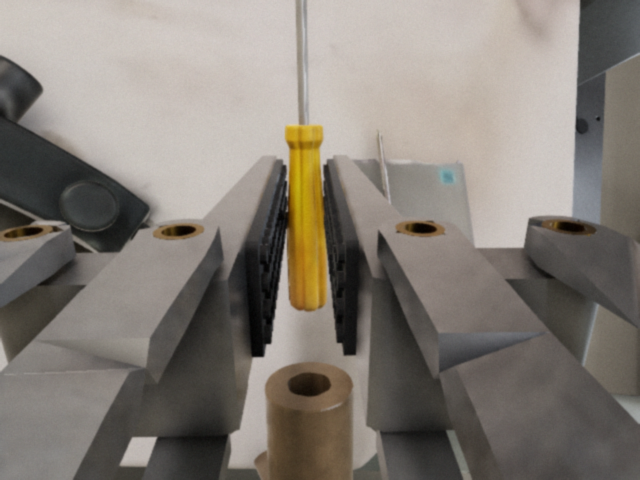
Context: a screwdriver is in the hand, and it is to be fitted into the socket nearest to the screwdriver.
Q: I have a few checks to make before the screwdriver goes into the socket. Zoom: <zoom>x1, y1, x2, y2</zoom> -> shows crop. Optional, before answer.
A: <zoom>160, 180, 460, 480</zoom>
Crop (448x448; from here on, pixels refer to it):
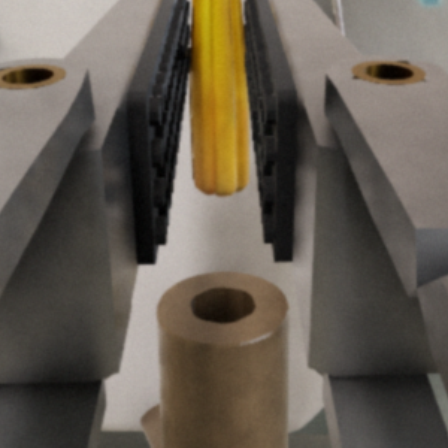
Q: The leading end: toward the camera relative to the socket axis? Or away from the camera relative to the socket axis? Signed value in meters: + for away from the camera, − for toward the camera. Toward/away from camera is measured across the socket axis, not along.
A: 0.000
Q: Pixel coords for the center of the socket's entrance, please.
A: (222, 304)
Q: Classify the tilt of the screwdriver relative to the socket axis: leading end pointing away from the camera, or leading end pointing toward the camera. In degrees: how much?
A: 5° away
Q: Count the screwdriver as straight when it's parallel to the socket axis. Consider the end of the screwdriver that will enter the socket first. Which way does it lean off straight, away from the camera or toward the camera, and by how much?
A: Away from the camera, 5°
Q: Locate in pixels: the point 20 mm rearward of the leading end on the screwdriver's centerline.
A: (218, 102)
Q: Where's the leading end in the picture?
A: (221, 187)
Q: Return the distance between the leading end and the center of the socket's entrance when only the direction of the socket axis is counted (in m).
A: 0.029
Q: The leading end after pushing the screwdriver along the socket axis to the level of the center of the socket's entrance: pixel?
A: (223, 303)
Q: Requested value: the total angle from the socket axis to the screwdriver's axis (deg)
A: 5
